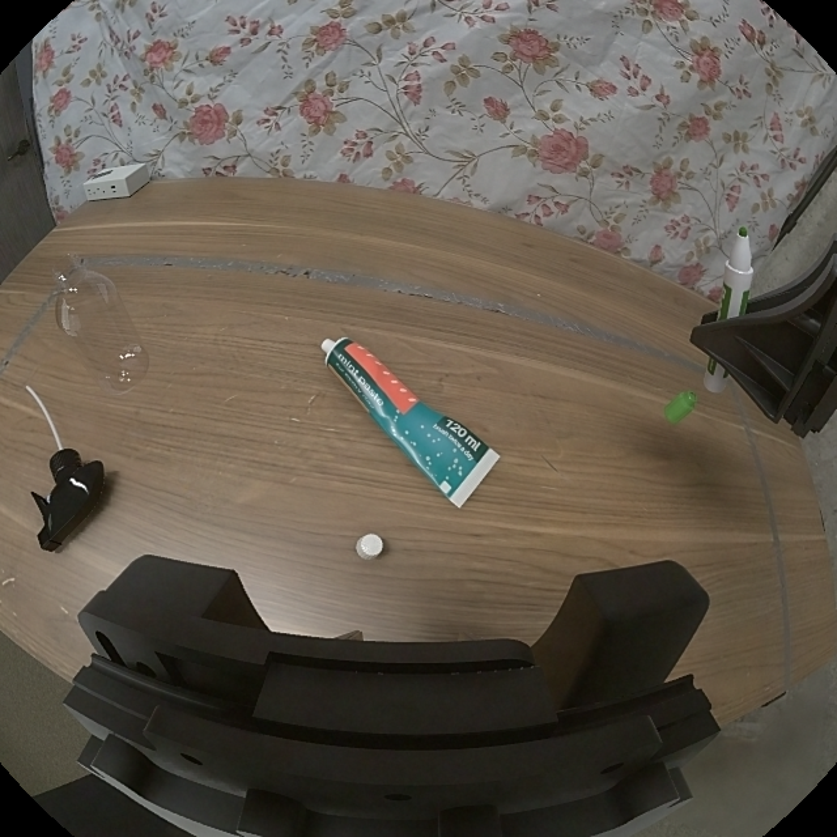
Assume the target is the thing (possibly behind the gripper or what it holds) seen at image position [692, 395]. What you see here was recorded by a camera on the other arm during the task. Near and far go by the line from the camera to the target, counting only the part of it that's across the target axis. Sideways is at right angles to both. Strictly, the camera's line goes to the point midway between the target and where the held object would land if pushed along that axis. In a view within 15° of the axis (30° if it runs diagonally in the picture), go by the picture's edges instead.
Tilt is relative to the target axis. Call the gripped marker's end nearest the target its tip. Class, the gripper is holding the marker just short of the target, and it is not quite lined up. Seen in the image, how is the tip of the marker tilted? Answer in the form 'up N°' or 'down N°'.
down 24°

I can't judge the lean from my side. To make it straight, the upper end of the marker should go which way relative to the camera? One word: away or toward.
away

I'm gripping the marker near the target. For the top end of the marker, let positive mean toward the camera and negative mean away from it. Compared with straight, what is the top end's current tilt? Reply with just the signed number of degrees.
19

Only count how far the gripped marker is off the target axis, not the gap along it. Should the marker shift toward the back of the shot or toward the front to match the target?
Toward the back

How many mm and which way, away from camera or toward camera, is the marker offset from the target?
3.8 mm toward the camera.

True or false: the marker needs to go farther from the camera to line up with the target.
True

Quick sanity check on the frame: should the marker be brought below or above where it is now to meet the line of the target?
Above

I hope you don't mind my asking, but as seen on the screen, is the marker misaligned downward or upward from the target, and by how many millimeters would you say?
Downward, 4.4 mm

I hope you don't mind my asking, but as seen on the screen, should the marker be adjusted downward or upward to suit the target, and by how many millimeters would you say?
Upward, 4.4 mm
